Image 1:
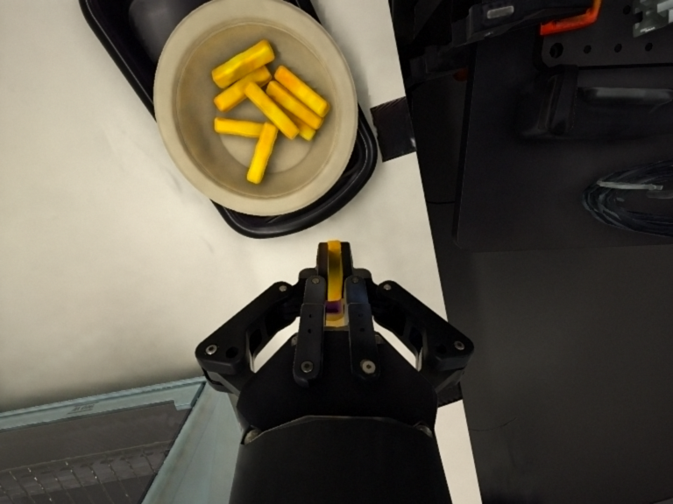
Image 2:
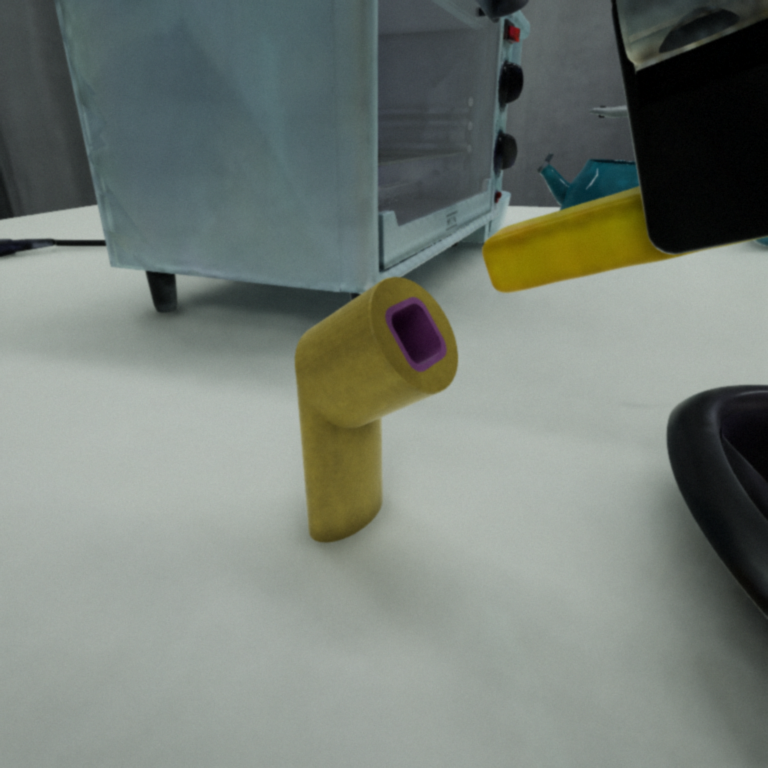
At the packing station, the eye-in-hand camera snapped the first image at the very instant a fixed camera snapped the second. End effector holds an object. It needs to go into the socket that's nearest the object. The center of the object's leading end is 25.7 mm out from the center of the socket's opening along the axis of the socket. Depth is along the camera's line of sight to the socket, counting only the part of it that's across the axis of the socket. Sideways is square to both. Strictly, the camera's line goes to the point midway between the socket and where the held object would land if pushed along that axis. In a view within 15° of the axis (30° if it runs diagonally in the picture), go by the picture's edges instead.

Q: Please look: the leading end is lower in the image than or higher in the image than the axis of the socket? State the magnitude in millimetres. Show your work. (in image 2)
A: Leading end at [493, 263], socket at [417, 333]
Gap along the axis ≈ 25.7 mm
Pushed straight in, it lands at [406, 314]
Its miss has a component of 21.7 px toward the top of the picture
Scale that way ≈ 4.22 px/mm
Offset = 21.7 / 4.22 = 5.1 mm
Answer: higher, 5.1 mm

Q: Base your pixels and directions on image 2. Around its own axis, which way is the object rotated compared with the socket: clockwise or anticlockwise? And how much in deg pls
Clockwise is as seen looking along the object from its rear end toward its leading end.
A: anticlockwise, 7°

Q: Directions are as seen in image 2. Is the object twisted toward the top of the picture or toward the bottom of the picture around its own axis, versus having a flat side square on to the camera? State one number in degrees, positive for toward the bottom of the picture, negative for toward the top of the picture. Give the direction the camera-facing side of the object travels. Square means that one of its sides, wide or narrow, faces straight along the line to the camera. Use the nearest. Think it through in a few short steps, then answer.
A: Across its leading end, its midline runs from [485, 237] to [501, 287]
Square to the camera, that would run from [487, 236] to [499, 289]
So it's rolled about 13° toward the bottom of the picture
Answer: 13

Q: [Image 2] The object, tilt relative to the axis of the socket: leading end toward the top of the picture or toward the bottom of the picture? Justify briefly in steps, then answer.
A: Leading end at [493, 263]
20 mm back along its center line: [591, 237]
If it were straight, that would be at [582, 211]
The difference has a component of 28.0 px toward the bottom of the picture
At about 5.49 px/mm, that's 28.0 / 5.49 = 5.1 mm
Its rear end leans asin(5.1 / 20) = 15° that way, so its leading end points toward the top of the picture
Answer: up

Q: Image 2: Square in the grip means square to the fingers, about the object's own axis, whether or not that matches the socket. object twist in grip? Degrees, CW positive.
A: -9°

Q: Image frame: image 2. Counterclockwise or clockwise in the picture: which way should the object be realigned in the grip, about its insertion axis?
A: clockwise
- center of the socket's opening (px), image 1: [331, 305]
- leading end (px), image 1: [332, 296]
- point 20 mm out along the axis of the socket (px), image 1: [331, 294]
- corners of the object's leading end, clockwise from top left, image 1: [325, 292], [338, 291], [340, 301], [327, 302]
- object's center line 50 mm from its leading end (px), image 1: [334, 247]
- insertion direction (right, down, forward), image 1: [-0.03, 0.61, 0.79]
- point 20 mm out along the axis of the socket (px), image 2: [484, 296]
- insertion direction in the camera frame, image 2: [-0.68, 0.33, 0.66]
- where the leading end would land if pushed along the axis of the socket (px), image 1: [332, 311]
